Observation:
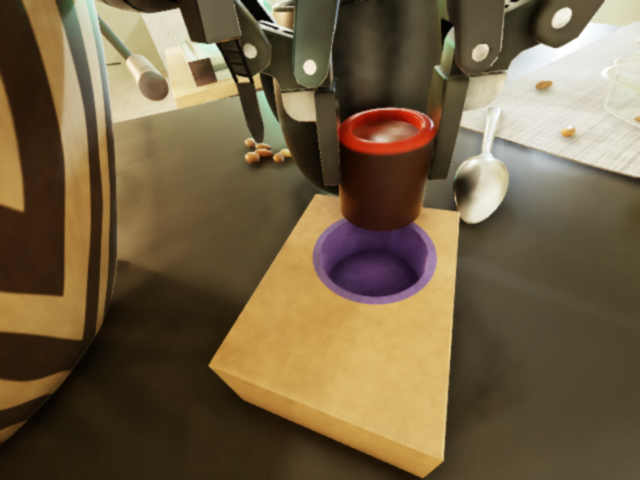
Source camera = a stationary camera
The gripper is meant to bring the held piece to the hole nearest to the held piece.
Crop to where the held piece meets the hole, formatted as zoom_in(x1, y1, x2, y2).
zoom_in(240, 110, 490, 360)
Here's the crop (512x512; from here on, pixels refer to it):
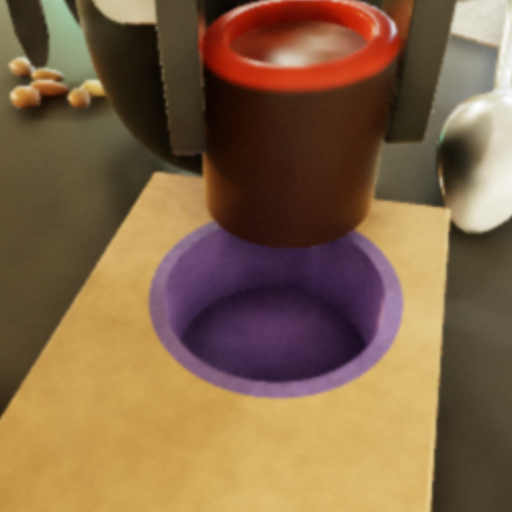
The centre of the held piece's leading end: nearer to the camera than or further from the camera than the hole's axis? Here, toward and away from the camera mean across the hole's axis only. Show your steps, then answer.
Lower end at [286, 193], hole at [272, 289]
Gap along the axis ≈ 0.4 mm
Pushed straight in, it lands at [286, 194]
Its miss has a component of 94.3 px further from the camera
Scale that way ≈ 3.11 px/mm
Offset = 94.3 / 3.11 = 30.3 mm
Answer: Further
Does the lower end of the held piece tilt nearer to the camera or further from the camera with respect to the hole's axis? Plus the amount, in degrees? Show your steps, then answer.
Lower end at [286, 193]
30 mm back along its center line: [291, 72]
If it were straight, that would be at [290, 72]
The difference has a component of 0.5 px further from the camera
At about 2.4 px/mm, that's 0.5 / 2.4 = 0.2 mm
Its top leans asin(0.2 / 30) = 0° that way
Answer: 0 deg
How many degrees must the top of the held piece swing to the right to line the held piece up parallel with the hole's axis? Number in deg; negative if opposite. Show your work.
Lower end at [286, 193]
30 mm back along its center line: [291, 72]
If it were straight, that would be at [290, 72]
The difference has a component of 1.6 px to the right
At about 5.17 px/mm, that's 1.6 / 5.17 = 0.3 mm
Its top leans asin(0.3 / 30) = 1° that way, so its lower end points to the left
Answer: -1
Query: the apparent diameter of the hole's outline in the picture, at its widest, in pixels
221 px
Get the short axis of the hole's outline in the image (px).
164 px
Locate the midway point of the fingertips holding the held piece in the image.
[287, 128]
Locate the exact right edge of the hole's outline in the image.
[388, 292]
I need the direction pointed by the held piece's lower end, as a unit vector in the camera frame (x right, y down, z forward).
[0.11, 0.71, 0.70]
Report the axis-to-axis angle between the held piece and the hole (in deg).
1 deg
